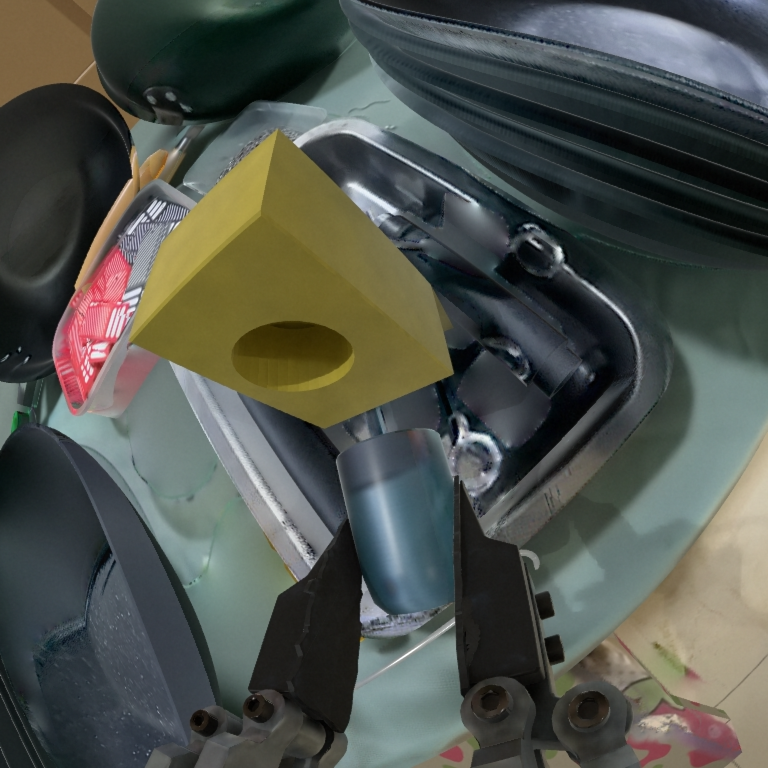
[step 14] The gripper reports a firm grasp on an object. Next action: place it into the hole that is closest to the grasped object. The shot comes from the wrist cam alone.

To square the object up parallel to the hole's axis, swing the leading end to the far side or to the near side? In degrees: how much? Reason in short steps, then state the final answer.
If it were straight, the object would be seen about 70° from end-on
It's seen about 75° from end-on
Its back end leans 75 - 70 = 5° to the far side, so its leading end points to the near side
Answer: 5 deg to the far side
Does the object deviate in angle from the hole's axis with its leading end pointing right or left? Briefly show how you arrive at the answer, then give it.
Leading end at [387, 448]
30 mm back along its center line: [415, 551]
If it were straight, that would be at [402, 554]
The difference has a component of 14.6 px right
At about 3.79 px/mm, that's 14.6 / 3.79 = 3.9 mm
Its back end leans asin(3.9 / 30) = 7° that way, so its leading end points left
Answer: Left
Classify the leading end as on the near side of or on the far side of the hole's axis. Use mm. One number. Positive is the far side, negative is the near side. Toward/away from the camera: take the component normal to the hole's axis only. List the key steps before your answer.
Leading end at [387, 448], hole at [292, 360]
Gap along the axis ≈ 24.0 mm
Pushed straight in, it lands at [378, 375]
Its miss has a component of 20.7 px to the far side
Scale that way ≈ 1.83 px/mm
Offset = 20.7 / 1.83 = 11.3 mm
Answer: 11.3
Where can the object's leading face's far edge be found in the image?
[383, 461]
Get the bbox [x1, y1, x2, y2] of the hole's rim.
[231, 321, 354, 391]
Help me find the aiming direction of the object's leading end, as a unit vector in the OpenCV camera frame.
[-0.24, -0.88, 0.41]
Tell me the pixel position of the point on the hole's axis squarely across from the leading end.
[293, 439]
